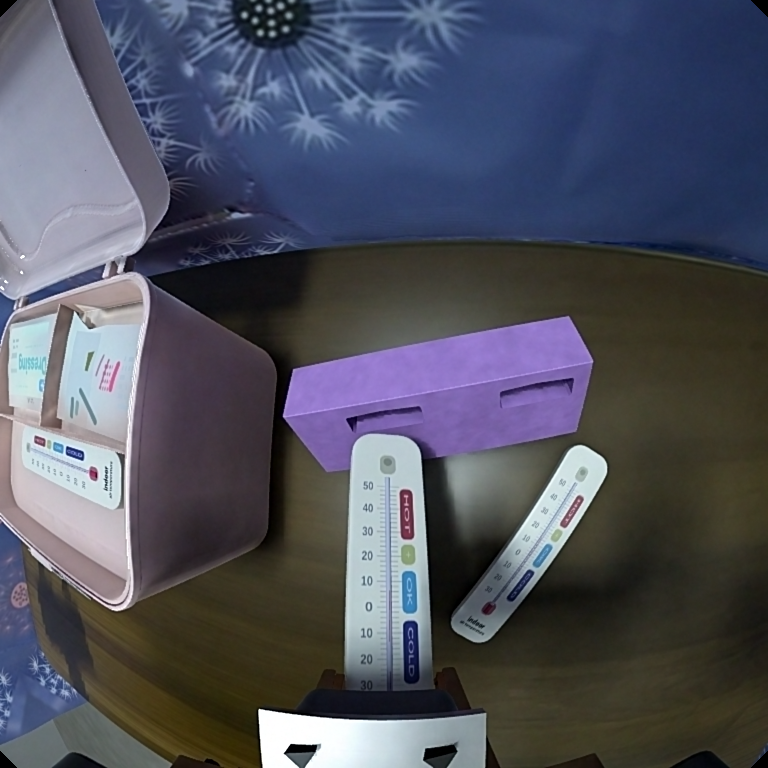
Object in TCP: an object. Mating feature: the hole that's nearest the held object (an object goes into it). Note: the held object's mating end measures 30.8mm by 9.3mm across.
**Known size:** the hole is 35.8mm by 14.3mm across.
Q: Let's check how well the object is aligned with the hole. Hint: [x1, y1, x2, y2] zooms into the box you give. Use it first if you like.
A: [160, 360, 560, 760]
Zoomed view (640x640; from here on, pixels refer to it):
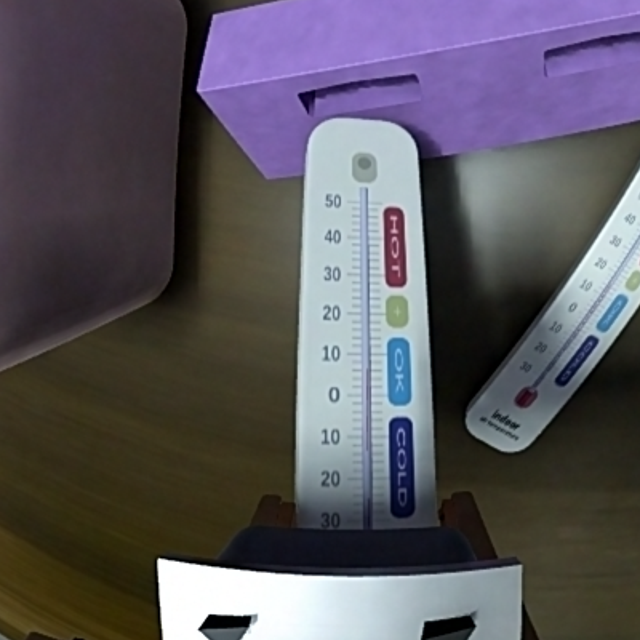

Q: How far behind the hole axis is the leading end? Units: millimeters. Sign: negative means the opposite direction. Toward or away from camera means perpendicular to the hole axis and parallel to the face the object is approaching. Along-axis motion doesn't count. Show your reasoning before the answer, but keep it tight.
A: Leading end at (361, 125), hole at (360, 95)
Gap along the axis ≈ 8.2 mm
Pushed straight in, it lands at (361, 102)
Its miss has a component of 7.1 px away from the viewer
Scale that way ≈ 2.0 px/mm
Offset = 7.1 / 2.0 = 3.6 mm
So: 3.6

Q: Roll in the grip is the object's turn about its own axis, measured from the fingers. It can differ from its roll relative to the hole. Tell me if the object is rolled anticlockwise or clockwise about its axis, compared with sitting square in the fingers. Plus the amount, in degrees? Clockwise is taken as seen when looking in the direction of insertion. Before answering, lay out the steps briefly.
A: Across its leading end, its midline runs from (324, 122) to (396, 128)
Square in the fingers, that would run from (324, 126) to (397, 124)
So it's rolled about 11° clockwise
So: clockwise, 11°

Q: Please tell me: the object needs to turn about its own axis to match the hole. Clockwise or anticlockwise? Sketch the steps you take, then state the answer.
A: Across its leading end, its midline runs from (324, 122) to (396, 128)
Matched to the hole, that would run from (326, 130) to (396, 120)
So it's rolled about 24° clockwise
So: anticlockwise

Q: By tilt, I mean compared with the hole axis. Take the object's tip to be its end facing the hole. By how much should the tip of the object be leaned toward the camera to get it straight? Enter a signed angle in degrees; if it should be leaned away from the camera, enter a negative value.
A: -2°

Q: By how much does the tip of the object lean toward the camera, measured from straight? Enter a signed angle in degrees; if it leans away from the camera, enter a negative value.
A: 2°
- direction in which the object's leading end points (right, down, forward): [-0.01, -0.76, 0.65]
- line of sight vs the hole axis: 53°
